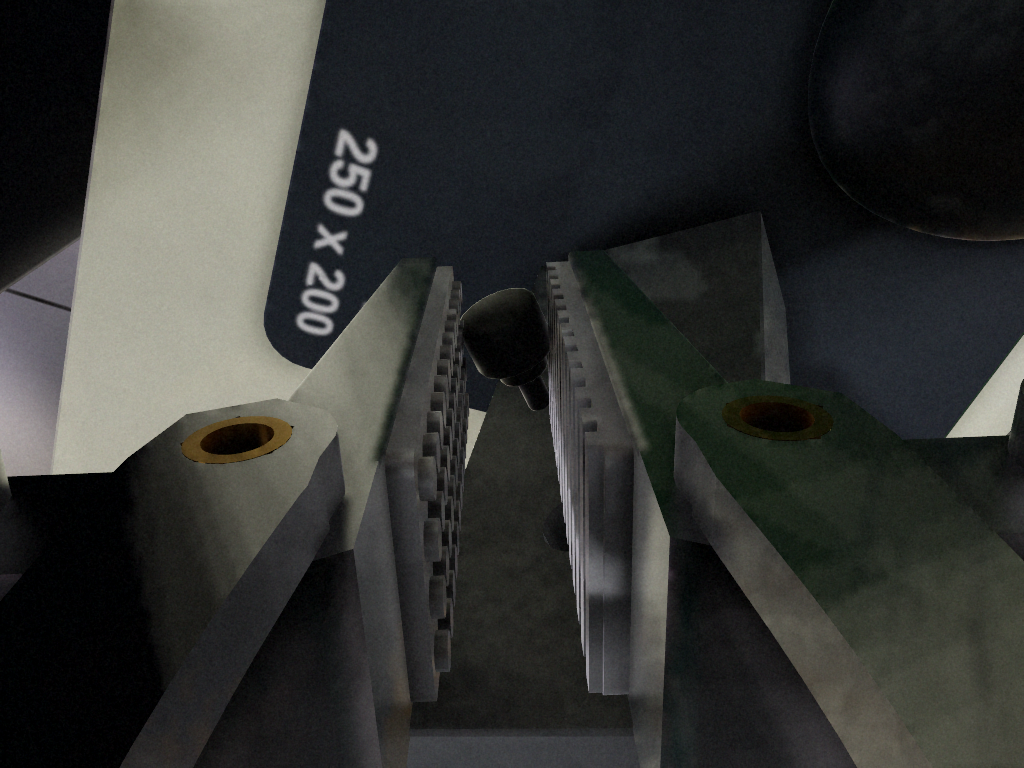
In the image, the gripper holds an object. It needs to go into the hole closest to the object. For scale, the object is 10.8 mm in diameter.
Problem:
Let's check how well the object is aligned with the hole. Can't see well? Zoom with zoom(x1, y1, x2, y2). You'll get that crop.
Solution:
zoom(330, 310, 730, 710)
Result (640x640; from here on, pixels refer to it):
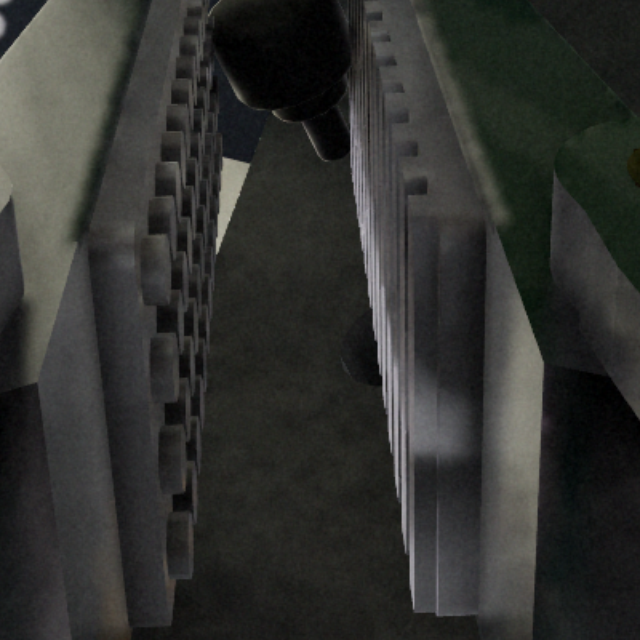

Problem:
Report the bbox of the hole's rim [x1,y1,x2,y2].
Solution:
[339, 295, 454, 385]

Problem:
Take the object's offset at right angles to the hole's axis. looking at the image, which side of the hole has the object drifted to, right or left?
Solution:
right

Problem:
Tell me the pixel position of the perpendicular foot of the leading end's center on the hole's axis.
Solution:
(300, 148)

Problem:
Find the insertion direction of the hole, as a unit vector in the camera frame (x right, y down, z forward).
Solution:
[0.38, 0.76, 0.52]

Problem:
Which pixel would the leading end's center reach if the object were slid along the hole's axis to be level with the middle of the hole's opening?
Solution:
(431, 345)

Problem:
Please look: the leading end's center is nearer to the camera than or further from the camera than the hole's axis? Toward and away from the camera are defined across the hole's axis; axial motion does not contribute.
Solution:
Nearer

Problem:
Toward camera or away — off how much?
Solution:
2.9 mm toward the camera.

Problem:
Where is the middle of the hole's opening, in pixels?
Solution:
(396, 339)

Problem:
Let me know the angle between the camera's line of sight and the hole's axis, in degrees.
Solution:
48.1°

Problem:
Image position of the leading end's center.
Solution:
(337, 150)

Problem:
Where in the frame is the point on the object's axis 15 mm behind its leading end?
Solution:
(269, 12)

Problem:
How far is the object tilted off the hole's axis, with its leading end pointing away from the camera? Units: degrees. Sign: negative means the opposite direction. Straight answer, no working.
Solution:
0.5
